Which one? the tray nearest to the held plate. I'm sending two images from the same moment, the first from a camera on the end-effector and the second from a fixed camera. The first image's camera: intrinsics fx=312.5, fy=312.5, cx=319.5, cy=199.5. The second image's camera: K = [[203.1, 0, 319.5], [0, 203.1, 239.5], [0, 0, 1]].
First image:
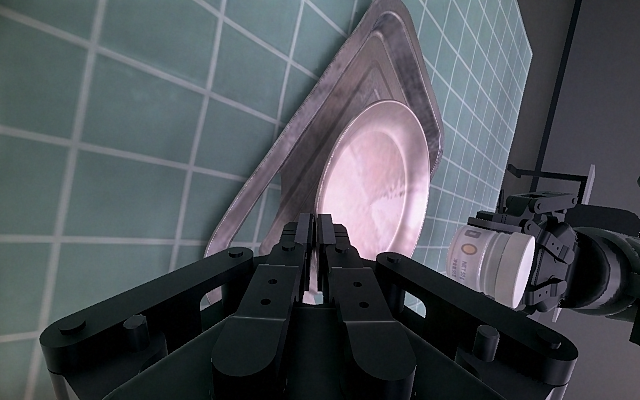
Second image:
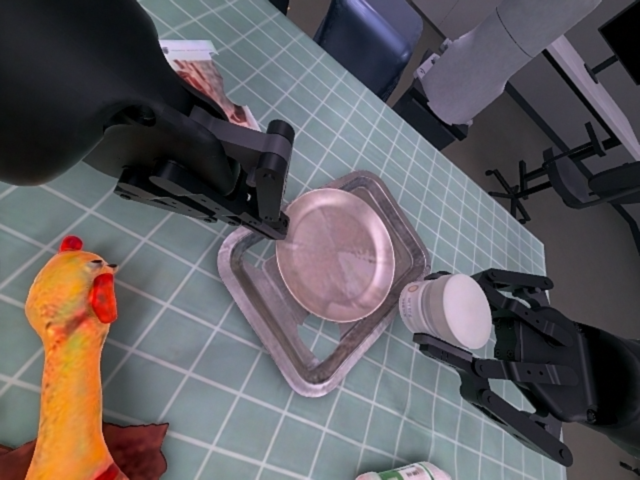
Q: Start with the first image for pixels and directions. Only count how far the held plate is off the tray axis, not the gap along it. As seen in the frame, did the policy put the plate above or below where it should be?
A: Below
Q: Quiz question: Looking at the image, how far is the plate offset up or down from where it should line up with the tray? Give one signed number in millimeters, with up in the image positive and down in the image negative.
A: -10.7 mm
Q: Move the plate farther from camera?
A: Yes
